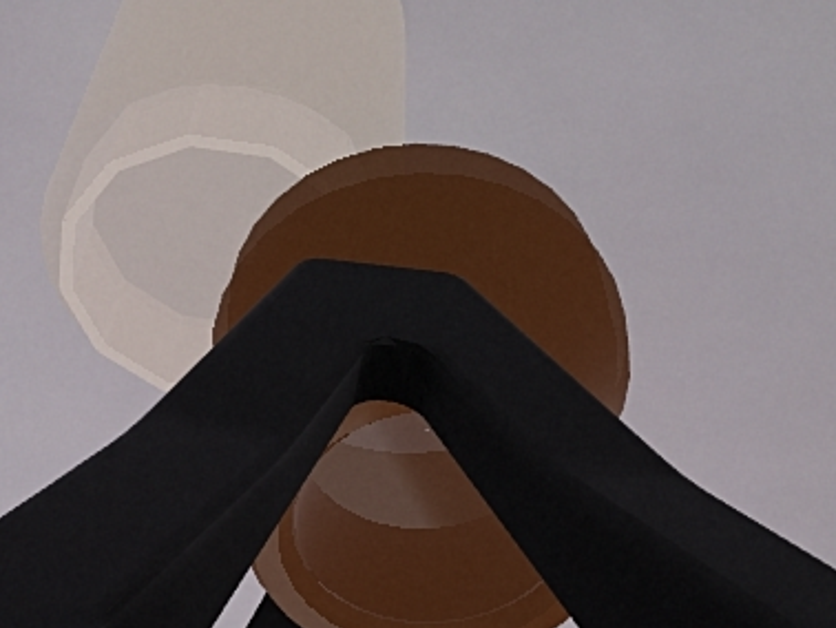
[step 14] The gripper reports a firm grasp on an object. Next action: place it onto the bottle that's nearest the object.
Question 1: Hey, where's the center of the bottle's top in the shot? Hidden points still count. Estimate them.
(216, 275)

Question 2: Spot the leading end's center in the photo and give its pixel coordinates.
(416, 307)

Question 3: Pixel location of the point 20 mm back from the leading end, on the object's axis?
(427, 430)

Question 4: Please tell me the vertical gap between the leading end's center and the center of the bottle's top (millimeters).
9.3 mm

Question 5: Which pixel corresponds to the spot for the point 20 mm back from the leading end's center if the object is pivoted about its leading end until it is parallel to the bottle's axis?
(417, 432)

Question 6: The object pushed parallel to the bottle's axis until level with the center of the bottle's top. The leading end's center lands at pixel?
(415, 259)

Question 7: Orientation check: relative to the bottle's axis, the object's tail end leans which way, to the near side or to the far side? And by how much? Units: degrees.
near side, 1 deg

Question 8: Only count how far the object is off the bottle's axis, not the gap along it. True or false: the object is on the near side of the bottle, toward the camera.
True

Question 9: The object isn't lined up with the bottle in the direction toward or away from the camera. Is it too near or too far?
Too near
